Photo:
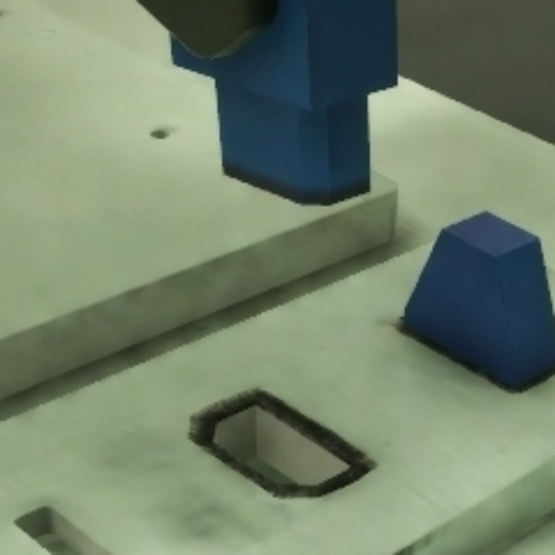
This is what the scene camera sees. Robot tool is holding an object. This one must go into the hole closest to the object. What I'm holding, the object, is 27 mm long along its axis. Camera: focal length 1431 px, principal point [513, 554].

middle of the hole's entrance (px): [274, 446]
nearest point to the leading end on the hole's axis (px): [270, 171]
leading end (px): [290, 180]
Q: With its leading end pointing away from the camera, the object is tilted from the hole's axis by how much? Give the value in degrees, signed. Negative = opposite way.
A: -5
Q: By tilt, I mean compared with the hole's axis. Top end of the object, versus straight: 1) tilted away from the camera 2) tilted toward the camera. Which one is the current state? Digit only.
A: 1
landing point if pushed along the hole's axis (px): [291, 456]
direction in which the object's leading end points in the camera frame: [-0.03, 0.83, 0.56]
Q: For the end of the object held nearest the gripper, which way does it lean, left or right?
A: left
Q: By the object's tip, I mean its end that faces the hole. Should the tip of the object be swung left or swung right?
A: It should be swung left.
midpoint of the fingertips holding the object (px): [309, 29]
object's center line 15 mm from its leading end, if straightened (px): [289, 38]
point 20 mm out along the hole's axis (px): [272, 301]
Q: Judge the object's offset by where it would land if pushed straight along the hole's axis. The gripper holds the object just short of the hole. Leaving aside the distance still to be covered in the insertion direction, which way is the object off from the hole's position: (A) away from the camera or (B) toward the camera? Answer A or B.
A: B
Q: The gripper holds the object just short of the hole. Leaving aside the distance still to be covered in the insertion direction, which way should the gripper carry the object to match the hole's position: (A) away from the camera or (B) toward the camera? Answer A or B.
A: A
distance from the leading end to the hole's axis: 2.9 mm
